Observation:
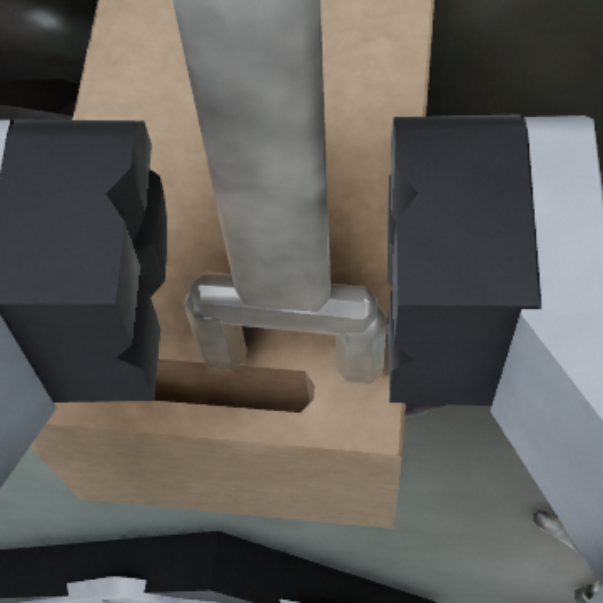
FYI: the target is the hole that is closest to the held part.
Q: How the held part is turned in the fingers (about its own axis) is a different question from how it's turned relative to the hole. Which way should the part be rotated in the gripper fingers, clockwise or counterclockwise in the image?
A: Counterclockwise
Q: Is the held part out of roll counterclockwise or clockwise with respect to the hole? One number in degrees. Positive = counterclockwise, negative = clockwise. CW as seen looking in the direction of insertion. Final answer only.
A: -1
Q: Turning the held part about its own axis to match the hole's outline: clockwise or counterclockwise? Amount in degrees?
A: 1 degree counterclockwise
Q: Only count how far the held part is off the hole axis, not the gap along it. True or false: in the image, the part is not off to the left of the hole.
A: True
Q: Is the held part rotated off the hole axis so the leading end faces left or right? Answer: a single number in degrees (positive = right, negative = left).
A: -1
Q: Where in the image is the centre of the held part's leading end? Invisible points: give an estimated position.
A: (291,364)
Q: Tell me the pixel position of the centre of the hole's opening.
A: (219,384)
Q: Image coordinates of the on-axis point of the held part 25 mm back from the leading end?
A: (279,264)
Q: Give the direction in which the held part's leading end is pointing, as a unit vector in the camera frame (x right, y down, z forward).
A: [0.05, 0.41, 0.91]
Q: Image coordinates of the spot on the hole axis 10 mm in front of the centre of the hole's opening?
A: (208,352)
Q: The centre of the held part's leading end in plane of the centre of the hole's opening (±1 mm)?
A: No
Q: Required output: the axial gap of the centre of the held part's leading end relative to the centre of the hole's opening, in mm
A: 3
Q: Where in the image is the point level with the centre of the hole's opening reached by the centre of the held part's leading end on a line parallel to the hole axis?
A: (293,373)
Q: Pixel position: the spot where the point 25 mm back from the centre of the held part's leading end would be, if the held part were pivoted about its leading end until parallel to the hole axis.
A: (276,266)
